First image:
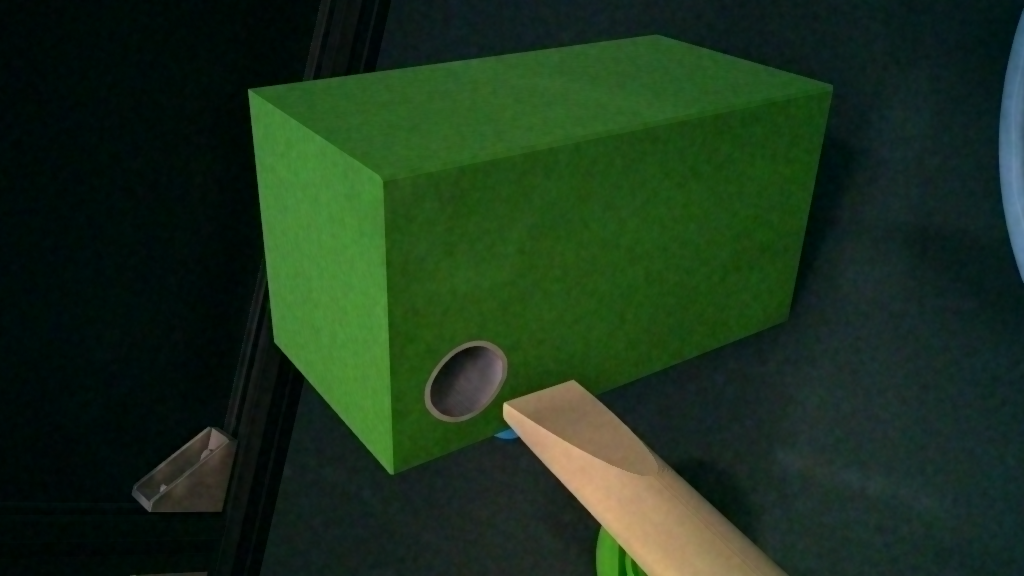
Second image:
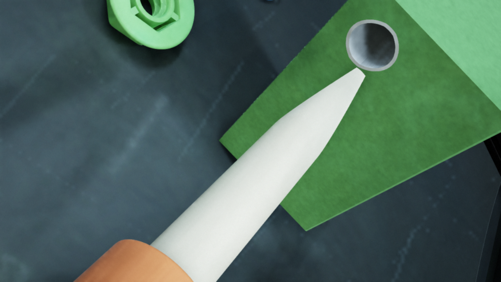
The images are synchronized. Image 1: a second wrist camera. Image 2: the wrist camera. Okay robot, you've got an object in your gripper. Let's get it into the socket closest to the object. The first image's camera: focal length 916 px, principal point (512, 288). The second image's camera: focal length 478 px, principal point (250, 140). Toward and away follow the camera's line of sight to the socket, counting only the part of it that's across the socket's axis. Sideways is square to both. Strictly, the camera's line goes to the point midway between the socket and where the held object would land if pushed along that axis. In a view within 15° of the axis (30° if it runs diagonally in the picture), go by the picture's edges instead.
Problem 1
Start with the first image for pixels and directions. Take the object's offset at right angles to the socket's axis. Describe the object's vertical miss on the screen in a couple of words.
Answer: Too far up

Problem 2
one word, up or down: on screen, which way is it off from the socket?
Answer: up

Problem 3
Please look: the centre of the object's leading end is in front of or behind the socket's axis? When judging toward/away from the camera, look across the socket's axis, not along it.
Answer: behind

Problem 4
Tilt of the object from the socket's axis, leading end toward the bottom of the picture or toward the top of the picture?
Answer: up

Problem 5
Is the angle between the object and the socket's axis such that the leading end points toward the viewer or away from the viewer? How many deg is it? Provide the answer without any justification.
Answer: away, 3.5°

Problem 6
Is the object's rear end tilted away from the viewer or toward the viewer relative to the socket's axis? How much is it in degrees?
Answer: toward, 3.5°
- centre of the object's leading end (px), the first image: (537, 397)
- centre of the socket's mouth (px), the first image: (467, 381)
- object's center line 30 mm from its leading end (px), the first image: (652, 512)
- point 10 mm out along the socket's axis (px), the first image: (500, 411)
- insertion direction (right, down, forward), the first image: [-0.57, -0.40, 0.72]
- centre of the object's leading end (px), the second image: (346, 85)
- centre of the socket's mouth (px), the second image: (371, 46)
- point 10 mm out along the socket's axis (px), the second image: (355, 62)
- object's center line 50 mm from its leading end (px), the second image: (247, 193)
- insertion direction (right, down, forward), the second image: [0.57, -0.55, 0.61]
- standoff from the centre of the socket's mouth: 13.3 mm
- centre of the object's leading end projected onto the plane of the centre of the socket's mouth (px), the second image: (367, 63)
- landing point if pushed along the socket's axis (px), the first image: (491, 359)
